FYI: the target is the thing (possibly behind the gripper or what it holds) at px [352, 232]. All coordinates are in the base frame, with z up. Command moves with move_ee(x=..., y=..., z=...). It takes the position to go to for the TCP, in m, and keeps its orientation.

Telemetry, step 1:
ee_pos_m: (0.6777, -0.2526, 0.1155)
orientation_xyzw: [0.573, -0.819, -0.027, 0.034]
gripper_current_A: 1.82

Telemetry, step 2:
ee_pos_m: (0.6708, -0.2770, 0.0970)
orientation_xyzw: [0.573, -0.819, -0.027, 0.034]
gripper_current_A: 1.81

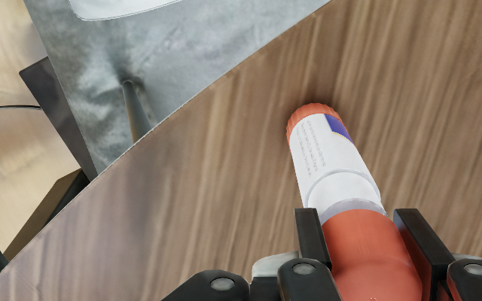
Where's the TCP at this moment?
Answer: (0.6708, -0.2770, 0.0970)

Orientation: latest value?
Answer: [0.573, -0.819, -0.027, 0.034]

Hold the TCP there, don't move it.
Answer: move_ee(x=0.6708, y=-0.2770, z=0.0970)

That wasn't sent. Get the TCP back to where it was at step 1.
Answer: move_ee(x=0.6777, y=-0.2526, z=0.1155)
